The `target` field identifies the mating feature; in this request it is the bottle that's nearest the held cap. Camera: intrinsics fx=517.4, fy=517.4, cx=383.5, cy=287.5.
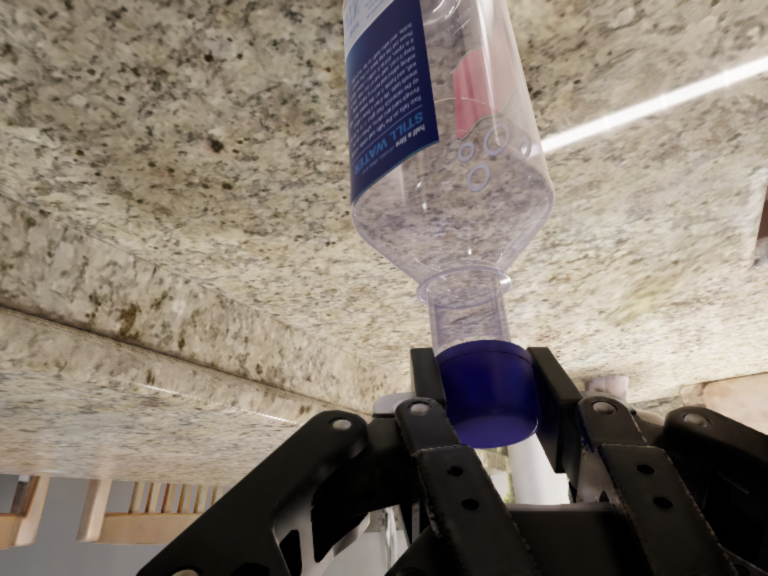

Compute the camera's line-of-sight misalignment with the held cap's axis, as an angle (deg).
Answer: 62.0 deg
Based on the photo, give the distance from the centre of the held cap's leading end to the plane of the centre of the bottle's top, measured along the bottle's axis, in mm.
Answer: 6.4 mm
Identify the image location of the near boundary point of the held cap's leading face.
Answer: [476, 339]
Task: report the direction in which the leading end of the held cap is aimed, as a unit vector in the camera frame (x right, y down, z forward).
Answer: [-0.01, -0.80, 0.60]
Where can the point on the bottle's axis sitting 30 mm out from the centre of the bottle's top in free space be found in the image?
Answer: [485, 443]
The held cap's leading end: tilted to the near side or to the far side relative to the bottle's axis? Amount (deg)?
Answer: Far side, 11.8 deg
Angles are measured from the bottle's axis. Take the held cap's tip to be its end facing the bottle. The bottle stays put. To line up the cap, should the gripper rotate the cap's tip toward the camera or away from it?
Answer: Rotate the tip 11.8° toward the camera.
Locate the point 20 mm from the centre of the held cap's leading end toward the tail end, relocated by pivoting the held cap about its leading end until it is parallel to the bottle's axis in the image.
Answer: [489, 430]
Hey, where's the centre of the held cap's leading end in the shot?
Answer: [479, 365]
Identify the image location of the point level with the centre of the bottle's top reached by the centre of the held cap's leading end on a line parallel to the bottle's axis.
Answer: [476, 345]
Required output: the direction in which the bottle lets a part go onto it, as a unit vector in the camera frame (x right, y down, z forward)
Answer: [-0.06, -0.90, 0.43]
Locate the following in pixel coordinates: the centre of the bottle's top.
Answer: [471, 348]
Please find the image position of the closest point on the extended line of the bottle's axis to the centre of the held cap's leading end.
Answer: [474, 367]
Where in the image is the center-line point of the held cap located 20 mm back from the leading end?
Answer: [488, 426]
